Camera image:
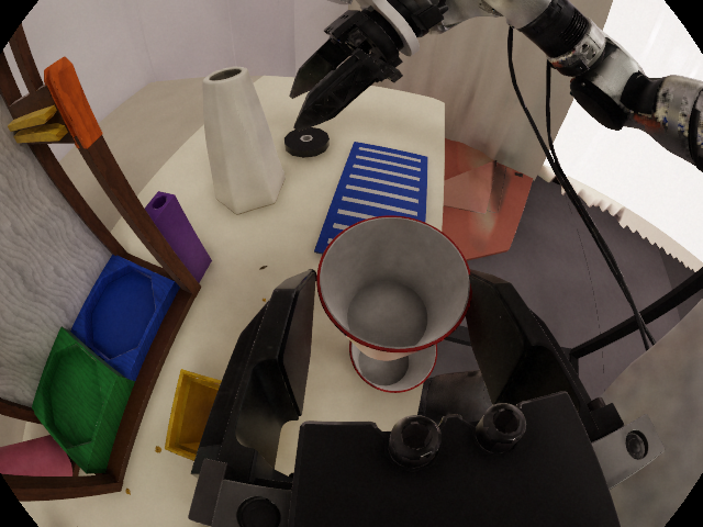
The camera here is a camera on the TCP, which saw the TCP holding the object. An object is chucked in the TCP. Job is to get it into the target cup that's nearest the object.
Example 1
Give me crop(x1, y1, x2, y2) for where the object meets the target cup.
crop(280, 250, 510, 480)
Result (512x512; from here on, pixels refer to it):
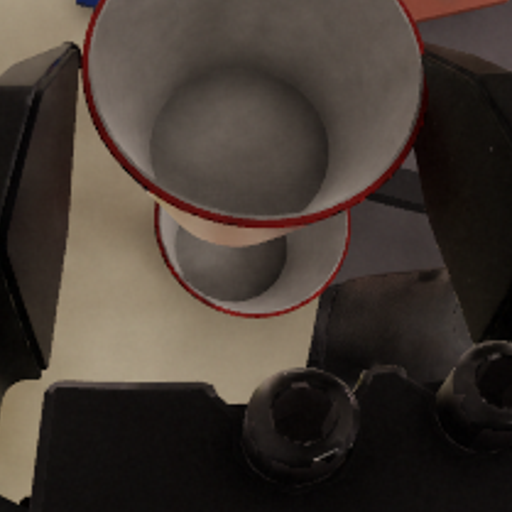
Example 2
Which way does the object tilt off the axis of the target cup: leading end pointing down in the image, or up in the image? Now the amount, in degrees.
2° down
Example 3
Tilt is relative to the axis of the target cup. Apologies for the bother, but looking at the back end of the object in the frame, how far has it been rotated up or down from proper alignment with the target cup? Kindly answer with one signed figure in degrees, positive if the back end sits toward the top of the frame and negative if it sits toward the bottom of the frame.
+2°
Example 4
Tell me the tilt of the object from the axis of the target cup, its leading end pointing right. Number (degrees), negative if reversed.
6
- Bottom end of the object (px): (235,169)
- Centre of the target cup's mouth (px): (255,217)
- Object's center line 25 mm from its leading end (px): (245,122)
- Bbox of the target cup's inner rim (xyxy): [161, 130, 344, 311]
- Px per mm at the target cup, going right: 3.7
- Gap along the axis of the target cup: 2.99 cm
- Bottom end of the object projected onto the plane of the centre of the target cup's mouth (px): (215,206)
